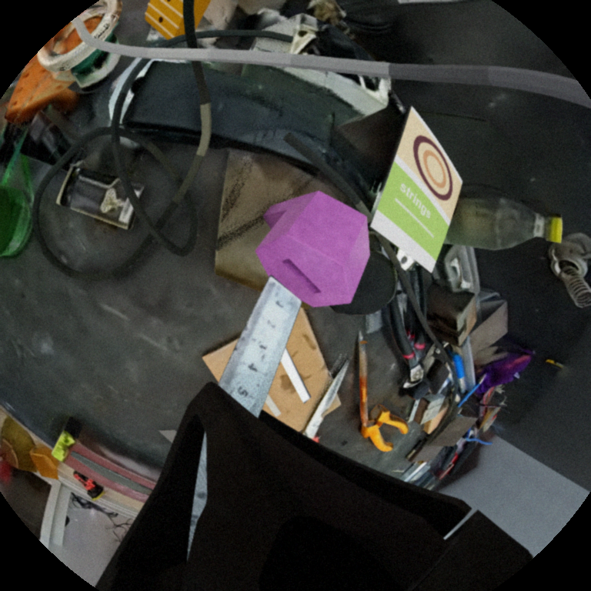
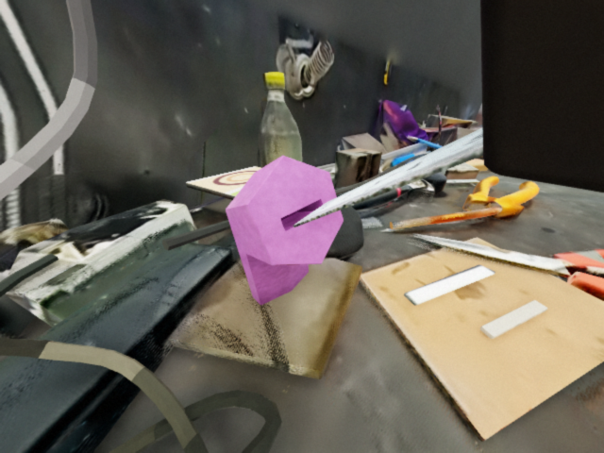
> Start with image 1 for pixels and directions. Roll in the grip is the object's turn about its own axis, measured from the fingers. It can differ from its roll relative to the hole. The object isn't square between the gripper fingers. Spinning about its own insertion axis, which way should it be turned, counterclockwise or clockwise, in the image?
clockwise
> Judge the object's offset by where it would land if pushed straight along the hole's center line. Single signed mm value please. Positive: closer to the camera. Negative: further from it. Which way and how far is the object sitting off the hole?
3
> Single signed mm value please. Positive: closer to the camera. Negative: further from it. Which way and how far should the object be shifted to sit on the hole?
-3
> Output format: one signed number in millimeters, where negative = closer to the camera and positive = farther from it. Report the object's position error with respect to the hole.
-3
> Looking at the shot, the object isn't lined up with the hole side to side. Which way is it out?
Left
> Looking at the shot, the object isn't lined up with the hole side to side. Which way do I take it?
Right
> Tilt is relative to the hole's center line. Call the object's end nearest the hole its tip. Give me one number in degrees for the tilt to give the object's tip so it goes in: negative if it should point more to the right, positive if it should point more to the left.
-6.2°
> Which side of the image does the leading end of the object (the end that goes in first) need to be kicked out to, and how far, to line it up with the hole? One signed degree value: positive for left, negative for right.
-6.2°
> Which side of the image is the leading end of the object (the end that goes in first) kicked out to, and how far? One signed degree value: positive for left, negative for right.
6.2°
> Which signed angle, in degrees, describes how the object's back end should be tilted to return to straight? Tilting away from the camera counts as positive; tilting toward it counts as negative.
+11.0°
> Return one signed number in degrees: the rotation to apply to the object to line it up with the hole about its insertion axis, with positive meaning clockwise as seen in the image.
5.6
